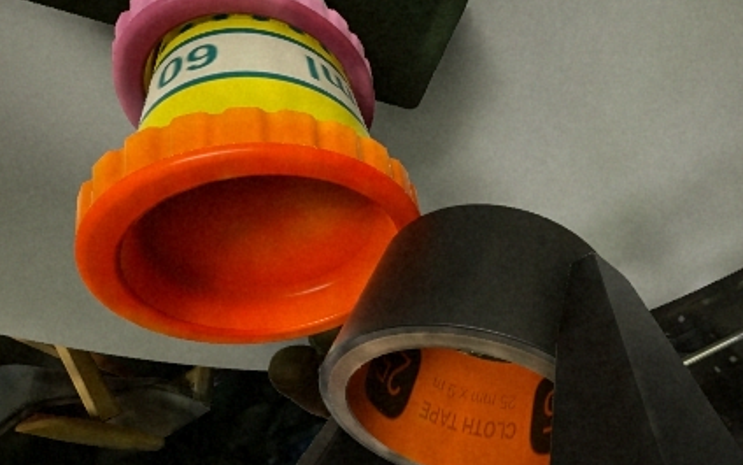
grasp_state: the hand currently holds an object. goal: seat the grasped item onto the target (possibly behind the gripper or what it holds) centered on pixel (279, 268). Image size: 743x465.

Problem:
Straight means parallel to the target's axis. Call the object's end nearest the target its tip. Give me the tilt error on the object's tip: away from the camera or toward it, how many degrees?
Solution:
Away from the camera, 13°
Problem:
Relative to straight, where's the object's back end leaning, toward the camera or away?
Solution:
It's leaning toward the camera.
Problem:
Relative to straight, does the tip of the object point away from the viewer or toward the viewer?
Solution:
away
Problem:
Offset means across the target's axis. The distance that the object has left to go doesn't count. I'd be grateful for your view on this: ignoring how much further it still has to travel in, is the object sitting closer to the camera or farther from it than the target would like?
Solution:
farther
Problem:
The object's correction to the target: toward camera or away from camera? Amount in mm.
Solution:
Toward camera, 10.3 mm.
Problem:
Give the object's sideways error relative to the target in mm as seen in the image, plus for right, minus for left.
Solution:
+34.6 mm
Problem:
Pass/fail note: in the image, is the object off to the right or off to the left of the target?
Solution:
Off to the right
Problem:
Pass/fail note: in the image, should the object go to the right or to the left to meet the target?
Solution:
To the left
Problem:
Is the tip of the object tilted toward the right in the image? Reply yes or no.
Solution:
yes
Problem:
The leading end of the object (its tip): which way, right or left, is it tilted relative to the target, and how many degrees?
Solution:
Right, 30°
